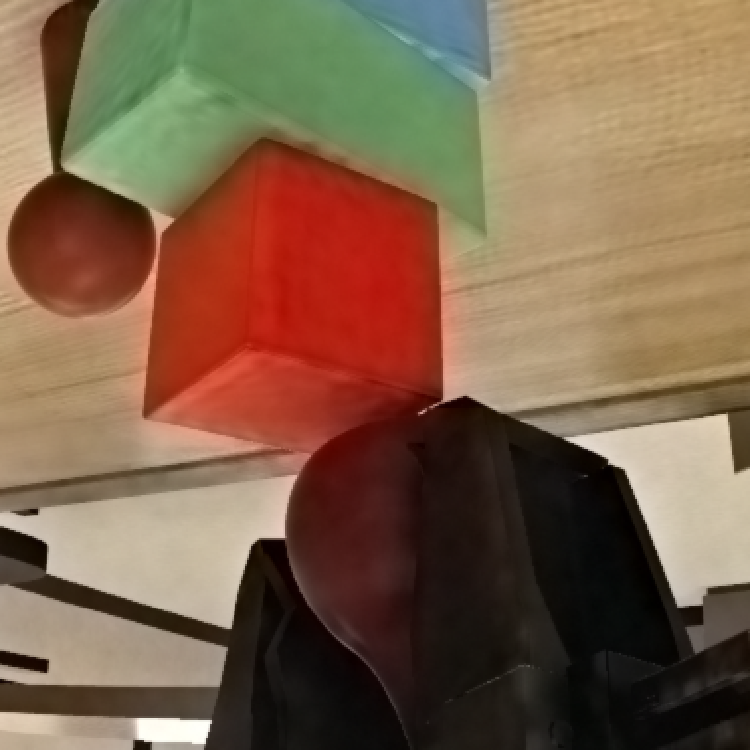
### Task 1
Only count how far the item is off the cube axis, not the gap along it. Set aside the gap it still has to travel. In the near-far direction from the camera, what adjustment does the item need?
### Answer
Move it nearer the camera.

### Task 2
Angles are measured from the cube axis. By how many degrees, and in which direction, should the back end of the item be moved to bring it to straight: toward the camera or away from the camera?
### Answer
10.2°, away from the camera

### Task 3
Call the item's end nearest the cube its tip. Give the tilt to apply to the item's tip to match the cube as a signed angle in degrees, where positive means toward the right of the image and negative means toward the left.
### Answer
+8.7°

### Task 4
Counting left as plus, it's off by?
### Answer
-15.2 mm

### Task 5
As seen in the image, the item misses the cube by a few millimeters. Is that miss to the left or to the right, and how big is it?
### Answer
To the right, 15.2 mm

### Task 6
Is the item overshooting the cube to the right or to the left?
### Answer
right
